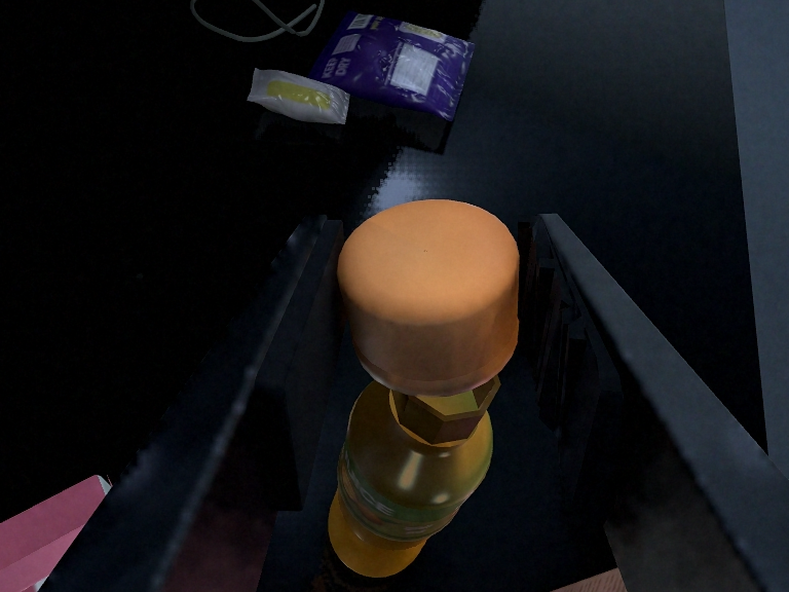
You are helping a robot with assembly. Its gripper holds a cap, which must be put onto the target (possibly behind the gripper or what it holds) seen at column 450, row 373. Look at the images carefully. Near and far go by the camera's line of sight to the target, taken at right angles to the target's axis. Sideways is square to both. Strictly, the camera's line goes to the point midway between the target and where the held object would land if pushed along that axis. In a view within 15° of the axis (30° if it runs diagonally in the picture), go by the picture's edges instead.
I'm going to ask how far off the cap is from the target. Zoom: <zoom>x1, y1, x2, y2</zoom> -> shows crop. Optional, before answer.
<zoom>210, 150, 560, 500</zoom>
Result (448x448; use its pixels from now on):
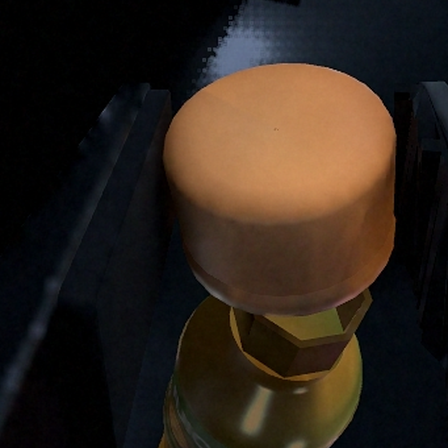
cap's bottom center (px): [287, 226]
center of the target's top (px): [308, 285]
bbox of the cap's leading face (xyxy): [184, 153, 394, 317]
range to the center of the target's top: 13.1 cm
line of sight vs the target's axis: 31.4°
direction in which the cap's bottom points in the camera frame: [0.13, 0.69, 0.72]
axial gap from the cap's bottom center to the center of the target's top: 31.4 mm
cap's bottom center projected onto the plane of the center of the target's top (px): [252, 318]
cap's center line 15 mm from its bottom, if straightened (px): [310, 163]
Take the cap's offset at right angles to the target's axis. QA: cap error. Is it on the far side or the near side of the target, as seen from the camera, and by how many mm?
Near side, 11.4 mm
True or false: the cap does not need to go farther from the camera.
False
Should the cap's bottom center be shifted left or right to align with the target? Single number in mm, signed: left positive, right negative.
-7.1
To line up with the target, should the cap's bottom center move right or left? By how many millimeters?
right, 7.1 mm
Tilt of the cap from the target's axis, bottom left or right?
right
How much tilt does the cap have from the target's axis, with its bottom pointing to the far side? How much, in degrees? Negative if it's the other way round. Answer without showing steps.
-0.6
